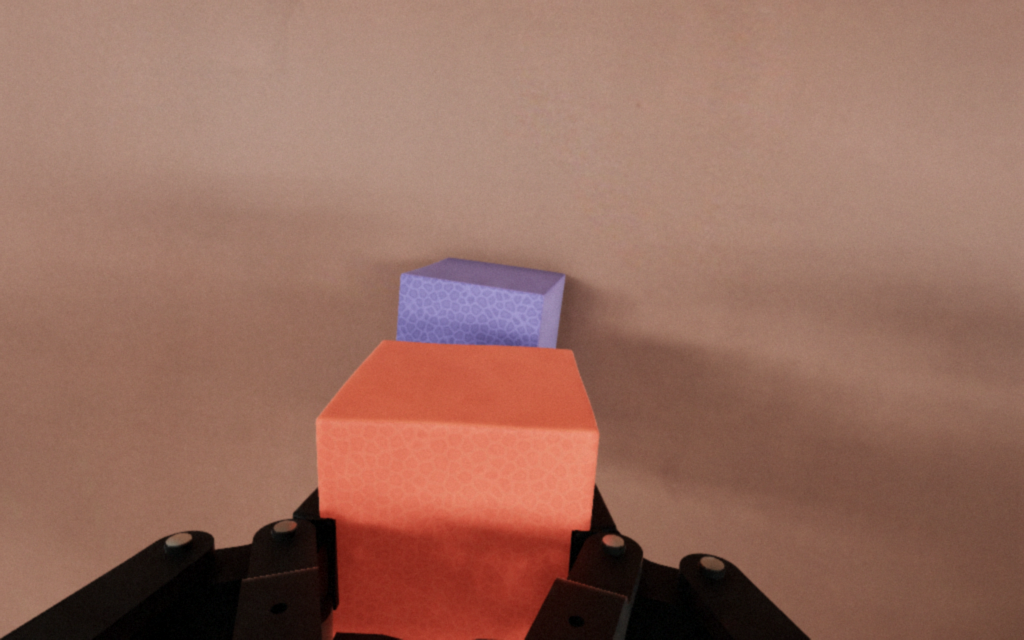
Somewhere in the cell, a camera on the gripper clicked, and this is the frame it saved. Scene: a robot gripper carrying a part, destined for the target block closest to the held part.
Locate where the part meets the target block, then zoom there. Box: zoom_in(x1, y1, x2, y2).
zoom_in(310, 160, 750, 600)
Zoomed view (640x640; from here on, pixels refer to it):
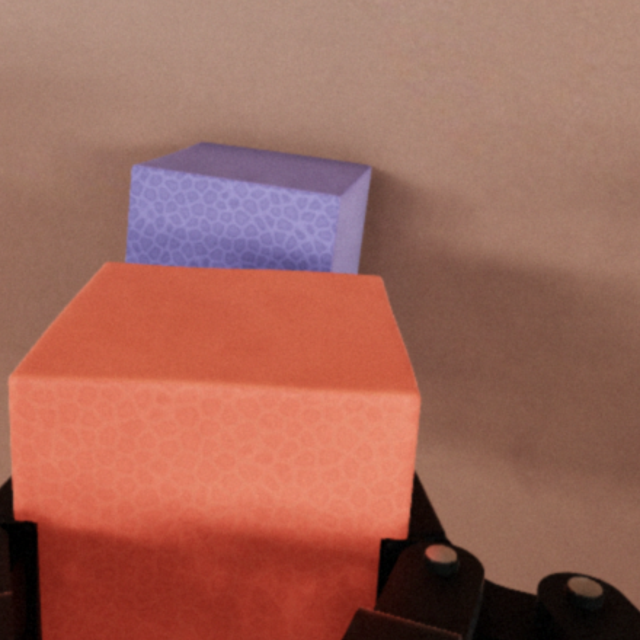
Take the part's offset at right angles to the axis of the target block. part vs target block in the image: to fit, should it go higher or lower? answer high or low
high
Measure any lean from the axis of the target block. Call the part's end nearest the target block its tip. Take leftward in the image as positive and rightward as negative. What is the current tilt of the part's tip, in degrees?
12°
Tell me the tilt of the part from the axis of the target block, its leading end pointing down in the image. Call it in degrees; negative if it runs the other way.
-2
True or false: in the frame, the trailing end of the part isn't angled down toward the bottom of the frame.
False
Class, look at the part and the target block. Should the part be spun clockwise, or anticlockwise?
clockwise
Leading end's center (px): [238, 395]
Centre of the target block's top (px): [222, 285]
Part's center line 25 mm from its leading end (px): [228, 451]
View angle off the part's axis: 26°
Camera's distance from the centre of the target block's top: 22.6 cm
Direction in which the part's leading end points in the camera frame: [0.02, -0.24, 0.97]
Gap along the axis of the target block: 43.7 mm
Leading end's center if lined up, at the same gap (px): [163, 337]
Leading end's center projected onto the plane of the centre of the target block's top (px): [283, 332]
